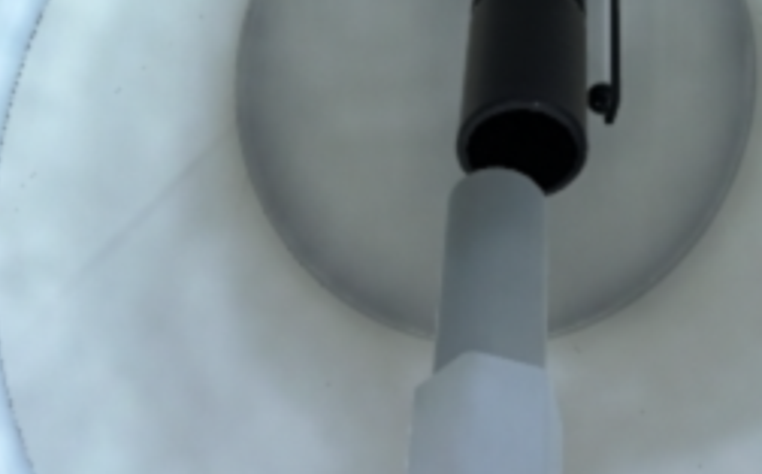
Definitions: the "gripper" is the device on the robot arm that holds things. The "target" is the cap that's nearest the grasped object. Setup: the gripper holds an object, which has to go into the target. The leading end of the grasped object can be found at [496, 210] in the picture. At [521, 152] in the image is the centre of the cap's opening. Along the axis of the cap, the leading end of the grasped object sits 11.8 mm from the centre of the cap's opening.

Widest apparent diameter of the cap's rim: 110 px
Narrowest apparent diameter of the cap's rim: 83 px
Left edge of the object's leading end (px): [445, 208]
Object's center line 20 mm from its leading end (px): [490, 353]
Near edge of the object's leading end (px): [498, 167]
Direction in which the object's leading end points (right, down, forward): [0.05, -0.63, 0.77]
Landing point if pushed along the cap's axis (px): [502, 124]

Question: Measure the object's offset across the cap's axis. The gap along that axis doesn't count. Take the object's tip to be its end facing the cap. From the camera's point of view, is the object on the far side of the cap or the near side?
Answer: The near side

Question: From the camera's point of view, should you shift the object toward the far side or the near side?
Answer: The far side

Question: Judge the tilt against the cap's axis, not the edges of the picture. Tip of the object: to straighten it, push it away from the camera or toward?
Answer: Toward

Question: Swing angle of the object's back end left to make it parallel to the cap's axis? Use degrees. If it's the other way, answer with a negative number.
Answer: 0

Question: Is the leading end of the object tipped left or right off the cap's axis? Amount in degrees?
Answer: 0 deg
